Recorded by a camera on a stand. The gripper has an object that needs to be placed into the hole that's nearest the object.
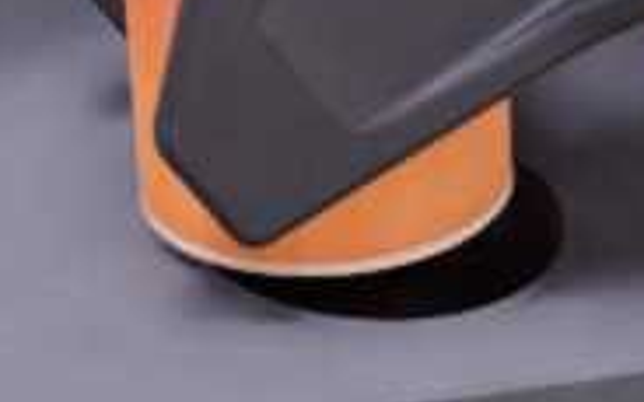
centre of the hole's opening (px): x=373, y=215
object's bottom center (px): x=327, y=187
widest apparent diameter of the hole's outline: 384 px
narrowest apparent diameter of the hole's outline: 202 px
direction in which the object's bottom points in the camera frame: [0.03, 0.85, 0.52]
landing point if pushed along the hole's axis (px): x=325, y=209

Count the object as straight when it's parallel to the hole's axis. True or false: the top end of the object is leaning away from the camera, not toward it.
True

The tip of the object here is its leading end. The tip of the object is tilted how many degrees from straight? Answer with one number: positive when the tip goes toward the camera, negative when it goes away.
+3°

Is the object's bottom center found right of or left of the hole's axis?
left

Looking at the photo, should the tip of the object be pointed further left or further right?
It should be pointed further left.

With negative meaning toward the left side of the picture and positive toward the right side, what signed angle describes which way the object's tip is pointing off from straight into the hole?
+6°
